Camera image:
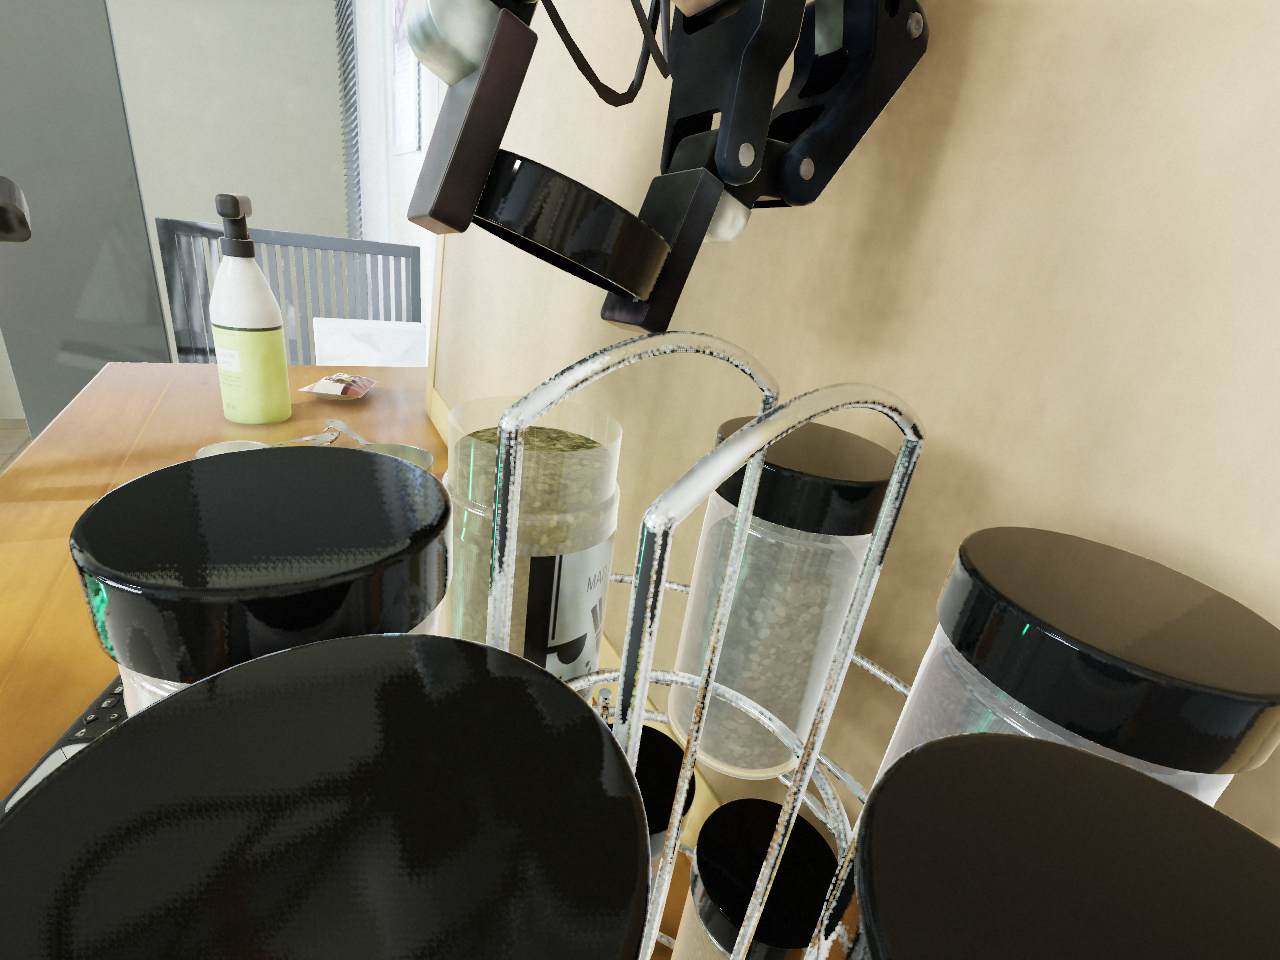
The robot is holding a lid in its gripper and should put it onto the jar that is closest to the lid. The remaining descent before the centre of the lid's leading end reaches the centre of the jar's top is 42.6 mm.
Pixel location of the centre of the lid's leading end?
(554, 260)
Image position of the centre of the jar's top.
(535, 451)
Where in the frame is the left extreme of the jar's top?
(454, 445)
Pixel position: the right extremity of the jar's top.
(613, 457)
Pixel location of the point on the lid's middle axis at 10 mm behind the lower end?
(572, 215)
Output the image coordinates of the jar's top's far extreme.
(537, 426)
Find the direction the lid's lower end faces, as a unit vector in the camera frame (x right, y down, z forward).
[-0.42, 0.89, 0.20]
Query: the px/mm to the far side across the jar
1.5
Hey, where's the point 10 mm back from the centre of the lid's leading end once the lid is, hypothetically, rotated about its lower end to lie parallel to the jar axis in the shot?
(557, 210)
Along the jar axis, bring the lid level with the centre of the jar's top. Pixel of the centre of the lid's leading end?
(540, 442)
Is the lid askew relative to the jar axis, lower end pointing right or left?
Left
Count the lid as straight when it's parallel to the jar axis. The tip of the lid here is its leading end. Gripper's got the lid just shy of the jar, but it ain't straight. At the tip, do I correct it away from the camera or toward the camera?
Away
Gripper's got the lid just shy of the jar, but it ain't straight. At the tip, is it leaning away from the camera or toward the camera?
Toward
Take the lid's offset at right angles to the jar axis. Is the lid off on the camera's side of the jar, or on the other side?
the other side
